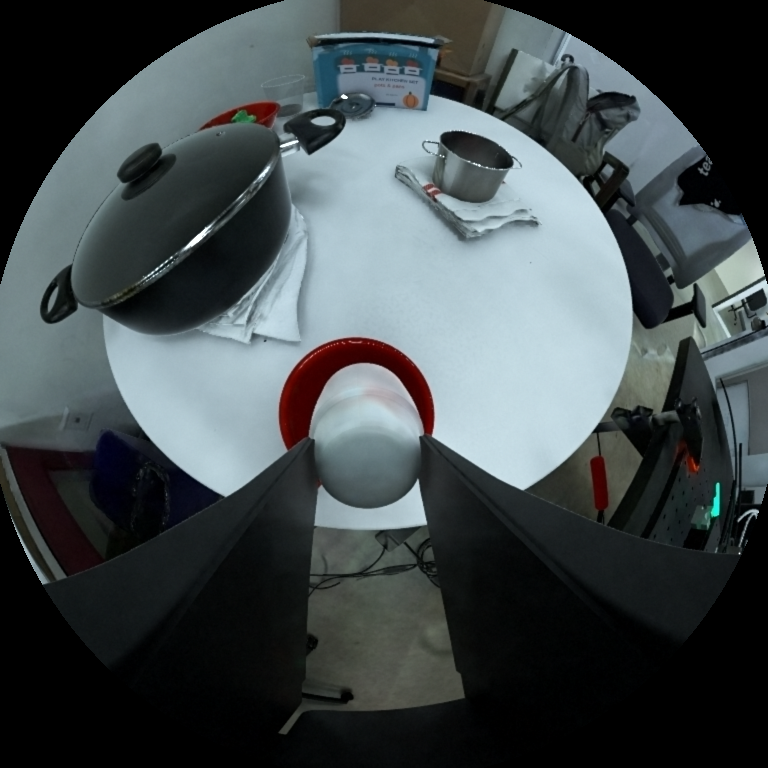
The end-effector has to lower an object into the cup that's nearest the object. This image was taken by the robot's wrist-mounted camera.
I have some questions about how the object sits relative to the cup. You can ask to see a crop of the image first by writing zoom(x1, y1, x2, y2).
zoom(170, 210, 500, 540)
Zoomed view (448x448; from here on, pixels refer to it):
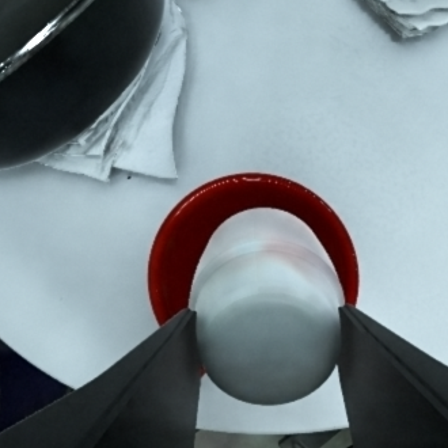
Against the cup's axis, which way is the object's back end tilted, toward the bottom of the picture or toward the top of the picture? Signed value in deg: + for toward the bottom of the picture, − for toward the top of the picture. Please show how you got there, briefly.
Bottom at [263, 266]
50 mm back along its center line: [268, 332]
If it were straight, that would be at [264, 240]
The difference has a component of 90.9 px toward the bottom of the picture
At about 4.06 px/mm, that's 90.9 / 4.06 = 22.4 mm
Its back end leans asin(22.4 / 50) = 27° that way, so its bottom points toward the top of the picture
Answer: 27
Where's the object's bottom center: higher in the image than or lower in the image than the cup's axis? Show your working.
Bottom at [263, 266], cup at [253, 274]
Gap along the axis ≈ 16.0 mm
Pushed straight in, it lands at [263, 271]
Its miss has a component of 3.1 px toward the top of the picture
Scale that way ≈ 2.38 px/mm
Offset = 3.1 / 2.38 = 1.3 mm
Answer: higher
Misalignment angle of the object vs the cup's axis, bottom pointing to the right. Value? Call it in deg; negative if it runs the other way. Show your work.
Bottom at [263, 266]
50 mm back along its center line: [268, 332]
If it were straight, that would be at [264, 240]
The difference has a component of 5.2 px to the right
At about 4.08 px/mm, that's 5.2 / 4.08 = 1.3 mm
Its back end leans asin(1.3 / 50) = 1° that way, so its bottom points to the left
Answer: -1
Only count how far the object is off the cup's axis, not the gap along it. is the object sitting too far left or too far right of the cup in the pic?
too far right
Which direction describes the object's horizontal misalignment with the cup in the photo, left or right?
Right
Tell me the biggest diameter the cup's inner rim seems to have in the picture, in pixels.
194 px
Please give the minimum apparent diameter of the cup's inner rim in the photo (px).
190 px
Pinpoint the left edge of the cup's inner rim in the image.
[156, 272]
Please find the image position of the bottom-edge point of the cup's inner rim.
[252, 374]
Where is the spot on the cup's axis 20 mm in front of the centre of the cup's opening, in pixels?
[252, 268]
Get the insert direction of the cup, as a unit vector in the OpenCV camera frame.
[-0.07, 0.21, 0.98]
